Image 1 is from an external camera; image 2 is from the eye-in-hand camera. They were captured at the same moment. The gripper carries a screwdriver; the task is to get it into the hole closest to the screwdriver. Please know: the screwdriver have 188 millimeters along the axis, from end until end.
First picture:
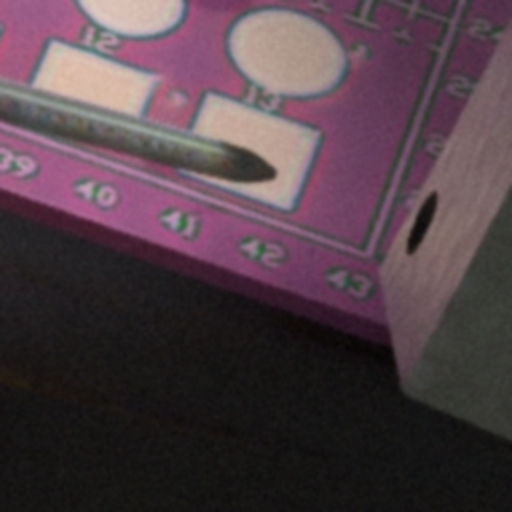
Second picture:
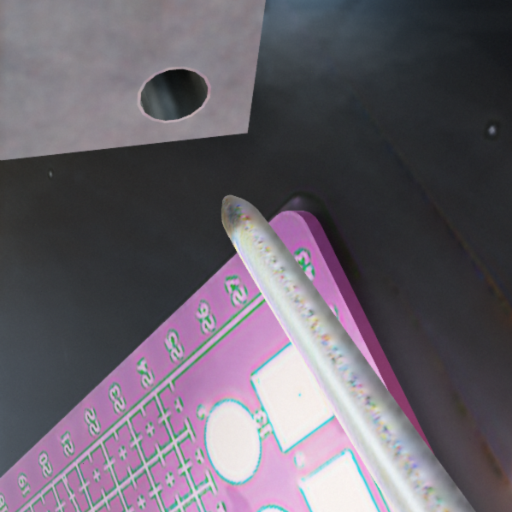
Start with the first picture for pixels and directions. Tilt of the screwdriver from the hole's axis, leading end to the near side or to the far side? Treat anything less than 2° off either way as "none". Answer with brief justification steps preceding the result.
If it were straight, the screwdriver would be seen about 78° from end-on
It's seen about 61° from end-on
Its back end leans 78 - 61 = 17° to the near side, so its leading end points to the far side
Answer: far side

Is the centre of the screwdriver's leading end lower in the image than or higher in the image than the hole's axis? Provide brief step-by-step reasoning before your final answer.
Leading end at [276, 175], hole at [422, 222]
Gap along the axis ≈ 16.2 mm
Pushed straight in, it lands at [416, 237]
Its miss has a component of 15.6 px toward the bottom of the picture
Scale that way ≈ 9.68 px/mm
Offset = 15.6 / 9.68 = 1.6 mm
Answer: lower

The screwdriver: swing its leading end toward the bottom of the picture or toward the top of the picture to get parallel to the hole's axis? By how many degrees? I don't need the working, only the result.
down, 7°
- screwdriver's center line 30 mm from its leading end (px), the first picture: [25, 102]
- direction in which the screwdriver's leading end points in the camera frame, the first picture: [0.86, 0.23, 0.46]
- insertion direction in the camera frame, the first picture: [0.90, 0.39, 0.19]
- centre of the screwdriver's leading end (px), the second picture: [227, 198]
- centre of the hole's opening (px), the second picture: [173, 95]
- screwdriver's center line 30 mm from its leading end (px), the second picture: [344, 386]
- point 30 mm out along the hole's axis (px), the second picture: [251, 314]
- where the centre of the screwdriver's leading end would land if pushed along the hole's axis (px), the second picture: [187, 90]

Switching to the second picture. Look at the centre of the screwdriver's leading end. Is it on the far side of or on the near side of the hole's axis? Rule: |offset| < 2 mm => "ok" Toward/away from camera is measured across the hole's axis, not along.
ok

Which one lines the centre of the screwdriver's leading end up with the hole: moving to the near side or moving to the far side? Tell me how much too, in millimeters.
far side, 0.1 mm
